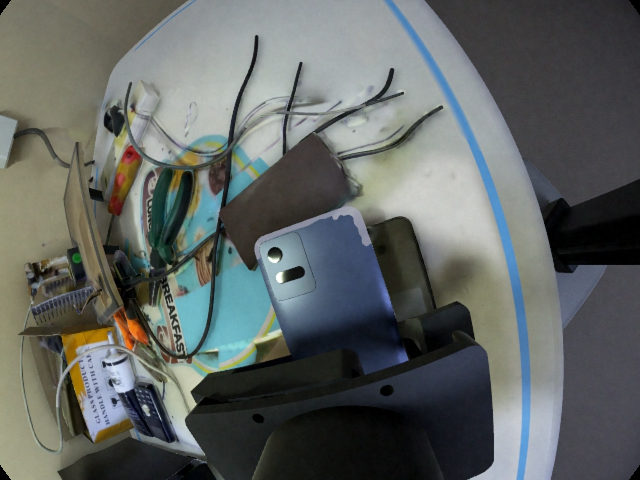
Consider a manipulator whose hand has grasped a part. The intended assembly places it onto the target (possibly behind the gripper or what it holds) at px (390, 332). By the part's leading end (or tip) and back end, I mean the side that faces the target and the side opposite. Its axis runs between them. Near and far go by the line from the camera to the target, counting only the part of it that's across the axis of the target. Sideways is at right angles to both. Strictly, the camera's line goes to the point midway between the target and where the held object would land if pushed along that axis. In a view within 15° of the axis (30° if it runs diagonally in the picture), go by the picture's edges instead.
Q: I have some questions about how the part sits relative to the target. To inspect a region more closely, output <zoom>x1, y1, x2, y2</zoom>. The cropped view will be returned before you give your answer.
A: <zoom>160, 140, 500, 480</zoom>
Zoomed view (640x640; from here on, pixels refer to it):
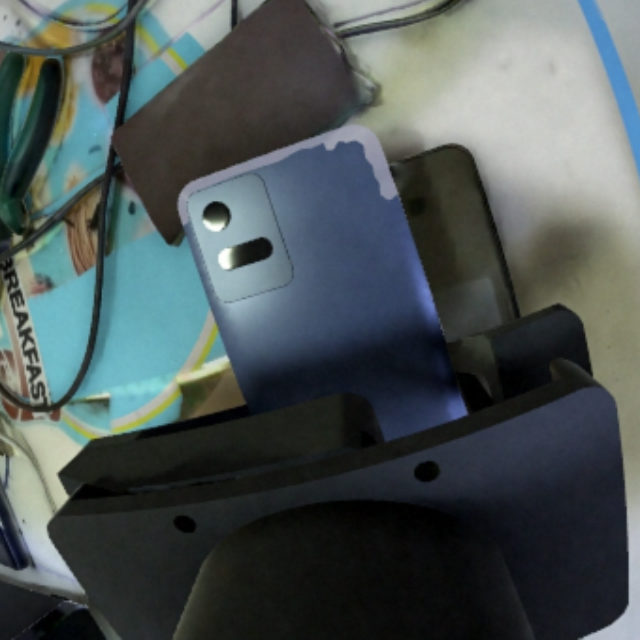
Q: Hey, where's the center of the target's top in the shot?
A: (433, 361)
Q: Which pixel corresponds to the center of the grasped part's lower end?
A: (346, 382)
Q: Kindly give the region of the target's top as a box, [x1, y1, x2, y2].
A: [288, 134, 563, 544]
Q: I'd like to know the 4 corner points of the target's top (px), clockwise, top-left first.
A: (288, 195), (468, 134), (563, 508), (389, 544)
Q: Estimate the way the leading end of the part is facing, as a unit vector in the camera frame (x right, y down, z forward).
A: [0.12, 0.04, 0.99]
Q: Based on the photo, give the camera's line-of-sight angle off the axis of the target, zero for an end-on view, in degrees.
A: 15 deg
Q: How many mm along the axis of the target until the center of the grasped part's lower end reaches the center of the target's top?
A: Unclear at this size: probably 31 to 53 mm. A closer look would settle it.
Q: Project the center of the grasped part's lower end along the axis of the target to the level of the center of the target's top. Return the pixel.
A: (369, 354)
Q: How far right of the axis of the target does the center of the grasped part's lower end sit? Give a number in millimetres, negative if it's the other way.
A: -25.1
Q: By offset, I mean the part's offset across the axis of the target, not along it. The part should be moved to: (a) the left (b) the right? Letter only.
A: b
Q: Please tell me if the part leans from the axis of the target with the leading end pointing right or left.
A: left
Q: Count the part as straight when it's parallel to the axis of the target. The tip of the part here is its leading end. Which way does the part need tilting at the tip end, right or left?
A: Right
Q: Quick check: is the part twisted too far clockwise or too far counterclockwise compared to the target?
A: counterclockwise
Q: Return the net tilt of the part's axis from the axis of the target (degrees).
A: 12 deg
